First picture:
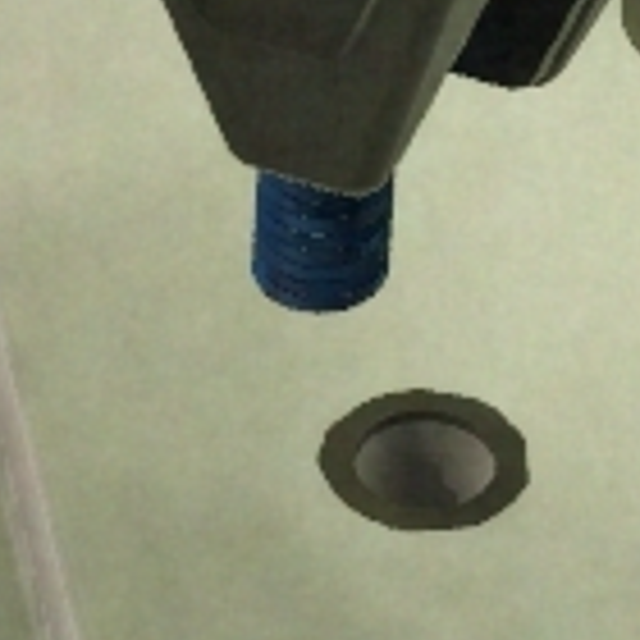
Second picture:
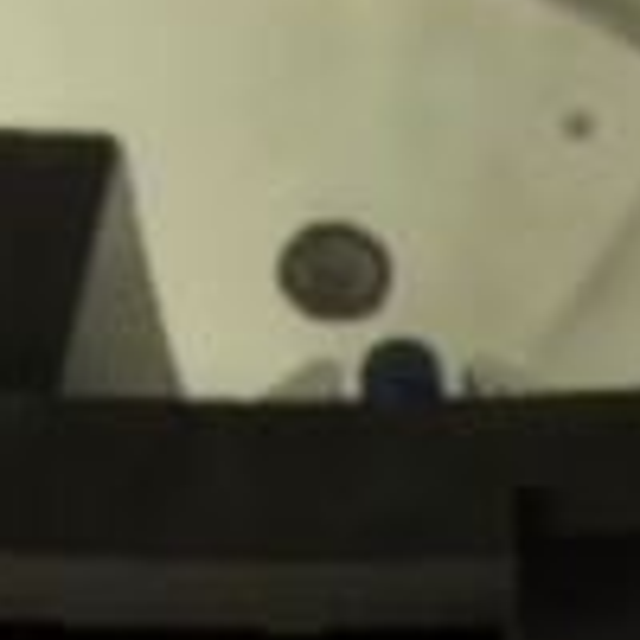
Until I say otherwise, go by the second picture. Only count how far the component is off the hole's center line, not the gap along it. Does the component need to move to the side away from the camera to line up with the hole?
No

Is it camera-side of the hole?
No.

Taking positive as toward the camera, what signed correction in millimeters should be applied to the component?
+3.4 mm

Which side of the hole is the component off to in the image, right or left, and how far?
Right, 6.3 mm

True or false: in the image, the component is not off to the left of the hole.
True
